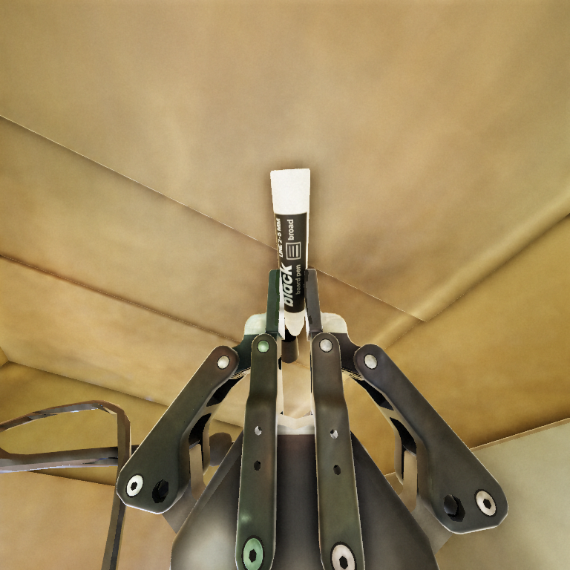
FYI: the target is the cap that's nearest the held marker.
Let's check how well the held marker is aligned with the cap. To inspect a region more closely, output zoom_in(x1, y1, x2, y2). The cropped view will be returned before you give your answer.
zoom_in(240, 290, 340, 390)
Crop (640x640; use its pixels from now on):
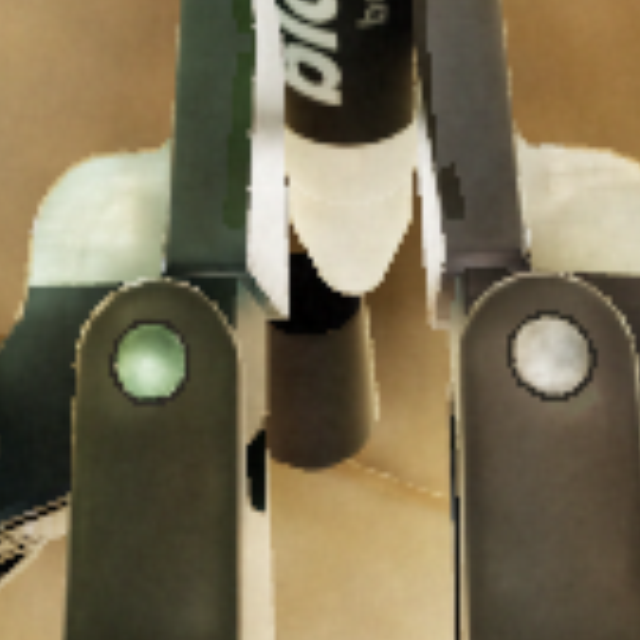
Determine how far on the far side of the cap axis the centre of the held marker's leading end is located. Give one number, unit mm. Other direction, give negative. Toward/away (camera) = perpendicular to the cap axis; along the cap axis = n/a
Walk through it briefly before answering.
Leading end at (352, 268), cap at (307, 293)
Gap along the axis ≈ 8.2 mm
Pushed straight in, it lands at (352, 314)
Its miss has a component of 21.2 px nearer to the camera
Scale that way ≈ 5.82 px/mm
Offset = 21.2 / 5.82 = 3.6 mm
Final answer: -3.6
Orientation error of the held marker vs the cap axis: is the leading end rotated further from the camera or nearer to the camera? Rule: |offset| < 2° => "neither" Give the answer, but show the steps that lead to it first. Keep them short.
Leading end at (352, 268)
30 mm back along its center line: (347, 83)
If it were straight, that would be at (351, 73)
The difference has a component of 10.1 px nearer to the camera
At about 5.29 px/mm, that's 10.1 / 5.29 = 1.9 mm
Its rear end leans asin(1.9 / 30) = 4° that way, so its leading end points further from the camera
Final answer: further
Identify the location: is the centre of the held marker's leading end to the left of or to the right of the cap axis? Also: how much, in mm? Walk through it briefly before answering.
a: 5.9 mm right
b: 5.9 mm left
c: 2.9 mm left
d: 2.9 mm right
Leading end at (352, 268), cap at (307, 293)
Gap along the axis ≈ 8.2 mm
Pushed straight in, it lands at (352, 314)
Its miss has a component of 45.1 px to the right
Scale that way ≈ 7.61 px/mm
Offset = 45.1 / 7.61 = 5.9 mm
Final answer: a
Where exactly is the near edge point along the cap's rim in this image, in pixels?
(307, 337)
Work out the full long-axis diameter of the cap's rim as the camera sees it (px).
110 px
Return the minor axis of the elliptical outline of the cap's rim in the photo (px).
83 px
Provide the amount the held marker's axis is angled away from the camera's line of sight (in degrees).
41°
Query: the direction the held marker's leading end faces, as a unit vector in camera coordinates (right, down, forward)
[0.05, 0.83, 0.56]
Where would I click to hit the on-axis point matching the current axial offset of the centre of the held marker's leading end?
(305, 248)
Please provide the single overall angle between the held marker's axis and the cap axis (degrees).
4°
